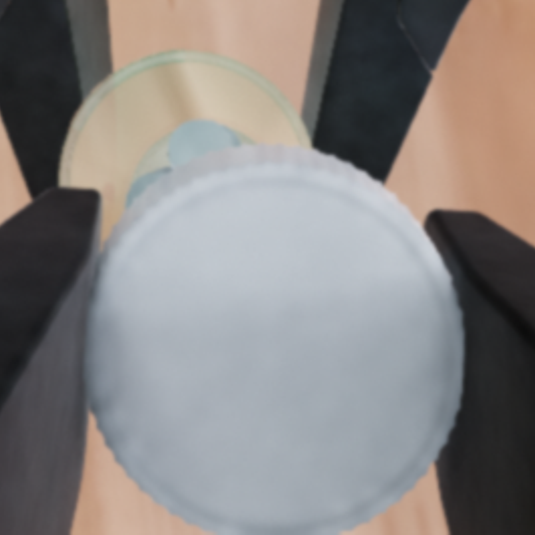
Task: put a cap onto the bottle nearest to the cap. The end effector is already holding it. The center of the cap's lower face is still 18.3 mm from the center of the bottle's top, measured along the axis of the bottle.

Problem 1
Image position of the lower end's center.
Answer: (266, 323)

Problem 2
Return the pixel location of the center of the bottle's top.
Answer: (186, 179)

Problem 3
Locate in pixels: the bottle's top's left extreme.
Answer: (56, 180)

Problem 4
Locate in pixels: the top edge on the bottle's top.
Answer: (185, 49)

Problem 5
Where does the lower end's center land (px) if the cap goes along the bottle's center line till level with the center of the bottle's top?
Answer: (261, 313)

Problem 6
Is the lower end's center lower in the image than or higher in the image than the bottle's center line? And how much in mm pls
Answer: 11.2 mm lower

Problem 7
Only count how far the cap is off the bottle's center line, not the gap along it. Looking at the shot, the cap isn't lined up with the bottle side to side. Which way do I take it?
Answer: Left

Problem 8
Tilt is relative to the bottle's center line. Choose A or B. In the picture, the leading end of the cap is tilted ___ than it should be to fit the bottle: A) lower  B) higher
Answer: B
